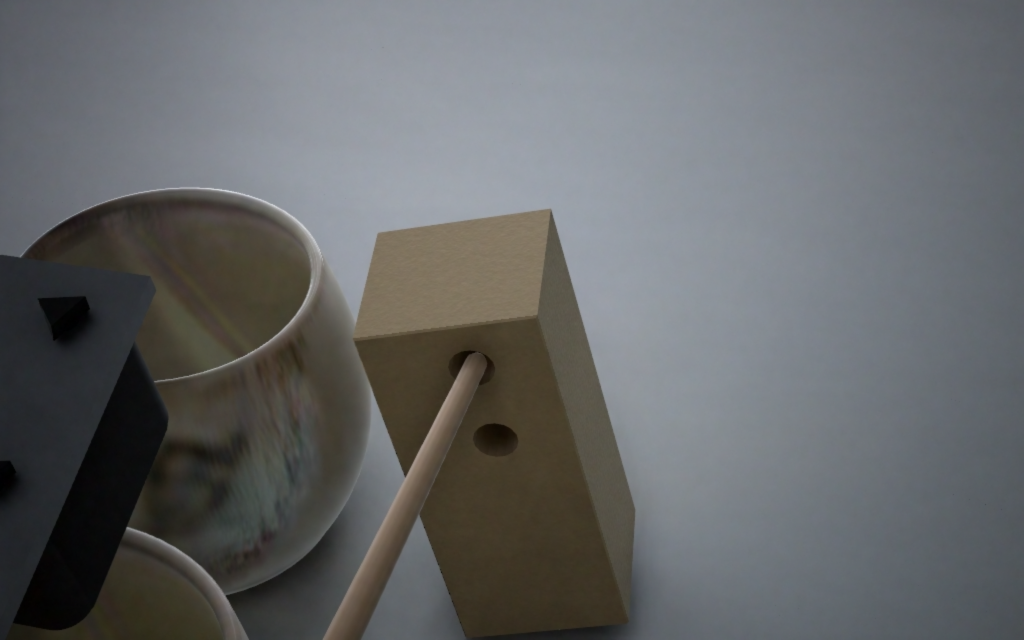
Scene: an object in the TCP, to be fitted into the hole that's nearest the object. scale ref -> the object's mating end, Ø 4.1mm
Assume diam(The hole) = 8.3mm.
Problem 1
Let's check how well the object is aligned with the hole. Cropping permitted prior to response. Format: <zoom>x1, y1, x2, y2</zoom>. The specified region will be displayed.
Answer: <zoom>380, 310, 580, 510</zoom>
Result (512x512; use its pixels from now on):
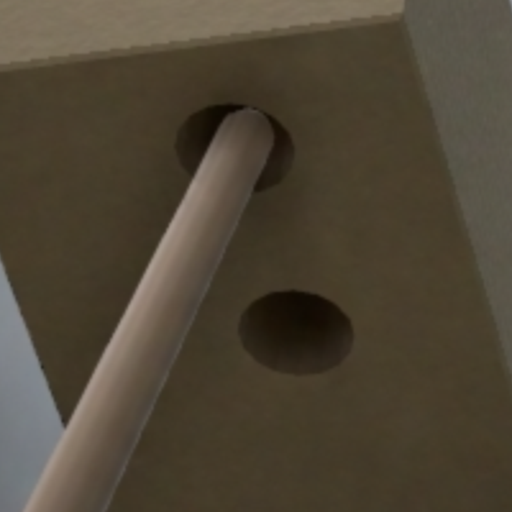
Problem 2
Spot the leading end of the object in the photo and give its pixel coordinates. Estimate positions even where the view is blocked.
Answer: (253, 121)
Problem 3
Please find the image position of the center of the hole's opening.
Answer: (234, 149)
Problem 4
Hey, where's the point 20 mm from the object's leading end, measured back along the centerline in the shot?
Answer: (172, 289)
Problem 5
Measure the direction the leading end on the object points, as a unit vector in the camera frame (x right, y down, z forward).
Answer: [0.25, -0.53, 0.81]
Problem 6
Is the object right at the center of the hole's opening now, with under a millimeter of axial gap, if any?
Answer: yes
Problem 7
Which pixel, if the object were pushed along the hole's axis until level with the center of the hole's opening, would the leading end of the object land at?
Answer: (254, 118)
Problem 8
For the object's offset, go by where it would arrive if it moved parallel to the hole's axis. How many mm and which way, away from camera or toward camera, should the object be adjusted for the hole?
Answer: 3 mm away from the camera.
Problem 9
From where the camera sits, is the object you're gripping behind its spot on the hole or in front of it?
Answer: In front
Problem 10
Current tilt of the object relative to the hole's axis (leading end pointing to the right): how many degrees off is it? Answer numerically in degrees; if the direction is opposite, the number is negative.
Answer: 10
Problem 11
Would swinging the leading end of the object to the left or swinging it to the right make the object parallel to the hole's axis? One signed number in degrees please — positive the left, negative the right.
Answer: 10
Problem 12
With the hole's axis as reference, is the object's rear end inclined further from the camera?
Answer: no
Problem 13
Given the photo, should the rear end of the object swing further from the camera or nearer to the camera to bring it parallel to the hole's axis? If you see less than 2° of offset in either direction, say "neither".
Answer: further
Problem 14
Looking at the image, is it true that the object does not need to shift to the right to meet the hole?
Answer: Yes
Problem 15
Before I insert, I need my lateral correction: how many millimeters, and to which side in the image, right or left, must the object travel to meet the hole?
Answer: 1 mm, left
